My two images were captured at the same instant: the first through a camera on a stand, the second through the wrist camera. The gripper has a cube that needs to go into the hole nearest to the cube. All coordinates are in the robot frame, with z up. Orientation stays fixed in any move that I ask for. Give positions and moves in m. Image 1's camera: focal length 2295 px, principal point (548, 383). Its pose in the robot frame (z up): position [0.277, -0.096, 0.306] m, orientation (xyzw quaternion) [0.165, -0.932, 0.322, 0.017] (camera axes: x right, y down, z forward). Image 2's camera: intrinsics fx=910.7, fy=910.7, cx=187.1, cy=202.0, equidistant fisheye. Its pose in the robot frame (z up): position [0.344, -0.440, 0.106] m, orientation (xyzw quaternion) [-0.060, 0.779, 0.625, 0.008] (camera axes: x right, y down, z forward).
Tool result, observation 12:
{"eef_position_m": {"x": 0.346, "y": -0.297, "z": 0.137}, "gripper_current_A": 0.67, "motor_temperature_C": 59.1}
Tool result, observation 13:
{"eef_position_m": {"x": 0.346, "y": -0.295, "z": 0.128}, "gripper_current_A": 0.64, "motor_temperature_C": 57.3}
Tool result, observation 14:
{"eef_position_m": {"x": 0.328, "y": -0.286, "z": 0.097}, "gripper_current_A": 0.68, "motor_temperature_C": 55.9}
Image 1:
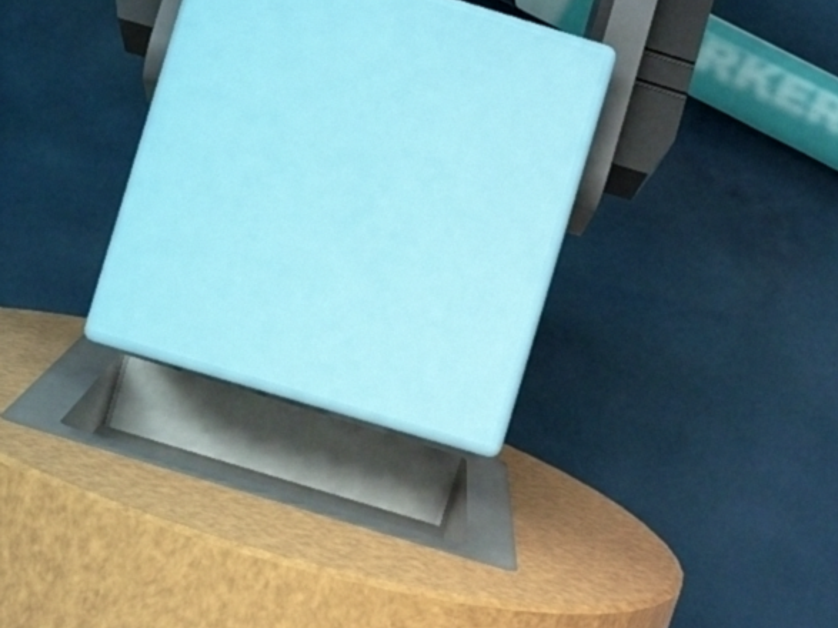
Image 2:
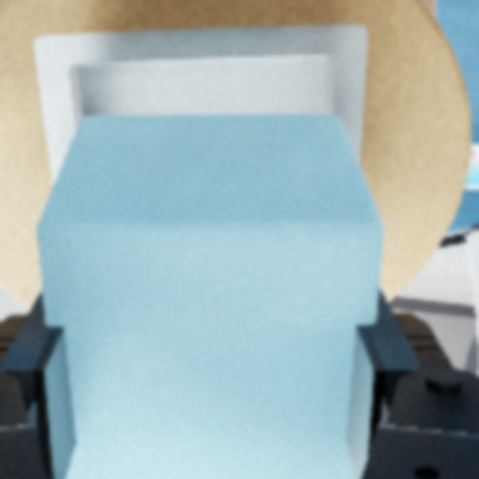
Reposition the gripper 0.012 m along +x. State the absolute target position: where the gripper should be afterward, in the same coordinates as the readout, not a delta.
{"x": 0.340, "y": -0.286, "z": 0.097}
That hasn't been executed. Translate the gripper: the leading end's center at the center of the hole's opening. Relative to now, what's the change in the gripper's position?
{"x": 0.002, "y": -0.001, "z": -0.012}
